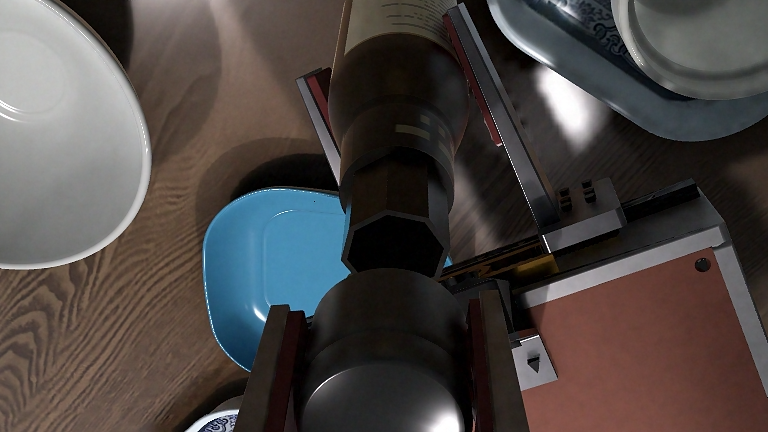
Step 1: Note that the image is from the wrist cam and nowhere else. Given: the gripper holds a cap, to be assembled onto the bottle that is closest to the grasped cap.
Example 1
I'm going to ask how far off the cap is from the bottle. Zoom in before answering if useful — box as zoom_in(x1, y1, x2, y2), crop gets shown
zoom_in(200, 42, 590, 432)
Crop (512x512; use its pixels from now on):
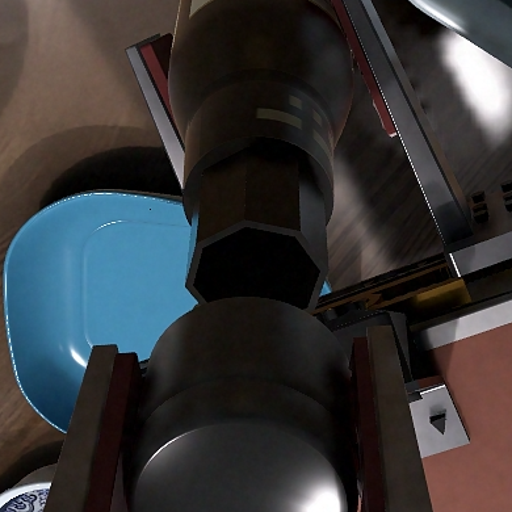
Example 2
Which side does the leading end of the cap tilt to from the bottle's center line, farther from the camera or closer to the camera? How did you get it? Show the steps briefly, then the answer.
If it were straight, the cap would be seen about 44° from end-on
It's seen about 36° from end-on
Its rear end leans 44 - 36 = 8° closer to the camera, so its leading end points farther from the camera
Answer: farther
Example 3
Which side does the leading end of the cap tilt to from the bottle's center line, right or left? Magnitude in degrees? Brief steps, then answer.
Leading end at (248, 385)
20 mm back along its center line: (243, 473)
If it were straight, that would be at (246, 489)
The difference has a component of 3.1 px left
At about 7.41 px/mm, that's 3.1 / 7.41 = 0.4 mm
Its rear end leans asin(0.4 / 20) = 1° that way, so its leading end points right
Answer: 1 degree right
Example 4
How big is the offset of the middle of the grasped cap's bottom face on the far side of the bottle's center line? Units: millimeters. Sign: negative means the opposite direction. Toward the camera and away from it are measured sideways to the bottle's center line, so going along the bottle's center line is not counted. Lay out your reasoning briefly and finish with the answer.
Leading end at (248, 385), bottle at (256, 278)
Gap along the axis ≈ 31.3 mm
Pushed straight on, it lands at (252, 259)
Its miss has a component of 19.1 px closer to the camera
Scale that way ≈ 4.46 px/mm
Offset = 19.1 / 4.46 = 4.3 mm
Answer: -4.3
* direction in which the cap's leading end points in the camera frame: [0.04, -0.46, 0.89]
